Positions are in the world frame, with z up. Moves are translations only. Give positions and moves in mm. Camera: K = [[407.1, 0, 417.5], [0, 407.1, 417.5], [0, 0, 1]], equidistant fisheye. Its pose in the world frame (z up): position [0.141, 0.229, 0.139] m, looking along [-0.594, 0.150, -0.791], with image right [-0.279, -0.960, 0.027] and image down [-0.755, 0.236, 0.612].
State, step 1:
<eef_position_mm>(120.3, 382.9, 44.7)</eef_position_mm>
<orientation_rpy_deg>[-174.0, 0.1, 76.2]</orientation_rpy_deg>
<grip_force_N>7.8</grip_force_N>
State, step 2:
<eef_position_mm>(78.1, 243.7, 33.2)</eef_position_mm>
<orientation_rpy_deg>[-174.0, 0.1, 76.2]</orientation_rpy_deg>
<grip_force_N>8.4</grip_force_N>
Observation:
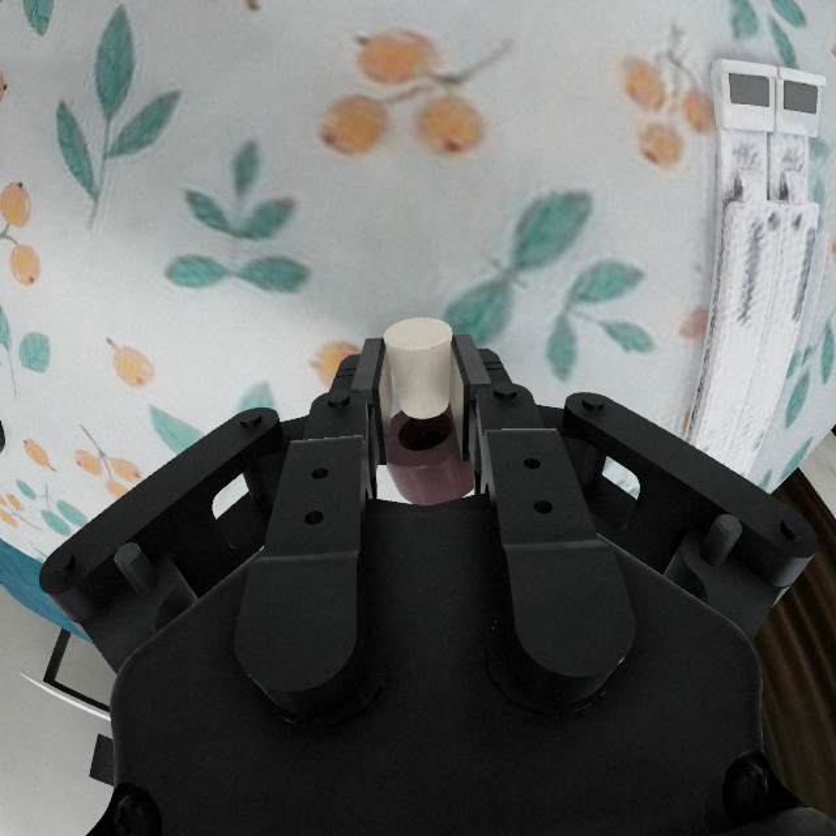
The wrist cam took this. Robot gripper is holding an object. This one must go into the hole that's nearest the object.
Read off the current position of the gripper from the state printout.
(78.1, 243.7, 33.2)
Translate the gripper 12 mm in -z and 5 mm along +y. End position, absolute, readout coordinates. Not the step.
(78.1, 248.7, 21.2)
